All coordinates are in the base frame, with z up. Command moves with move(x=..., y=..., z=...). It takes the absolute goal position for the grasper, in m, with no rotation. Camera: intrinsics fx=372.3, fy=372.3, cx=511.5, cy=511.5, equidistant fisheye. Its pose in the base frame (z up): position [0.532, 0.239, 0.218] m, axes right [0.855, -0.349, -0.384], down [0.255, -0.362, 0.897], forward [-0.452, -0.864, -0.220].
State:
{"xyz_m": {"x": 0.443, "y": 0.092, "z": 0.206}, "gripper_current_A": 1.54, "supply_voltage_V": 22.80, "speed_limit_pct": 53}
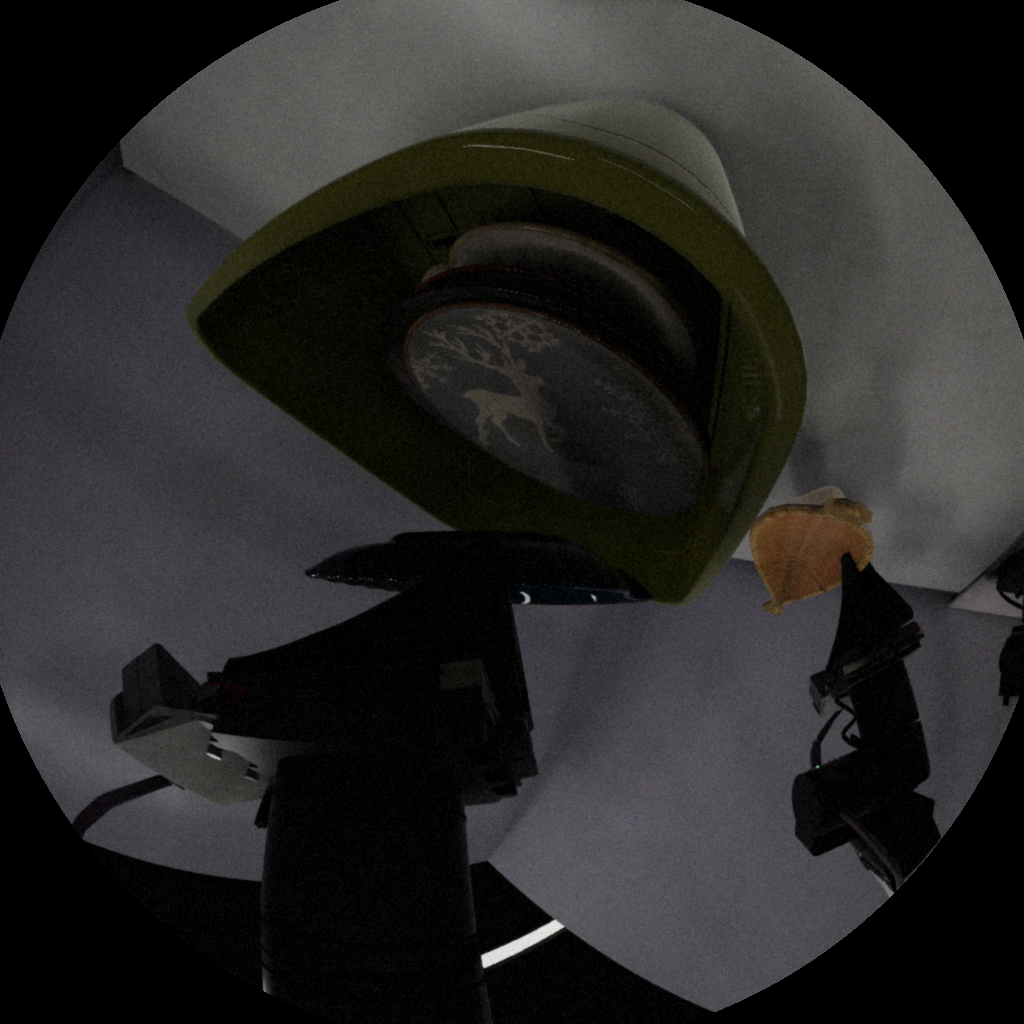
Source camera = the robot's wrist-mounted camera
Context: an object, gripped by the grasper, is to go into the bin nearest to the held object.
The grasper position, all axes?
{"x": 0.443, "y": 0.092, "z": 0.206}
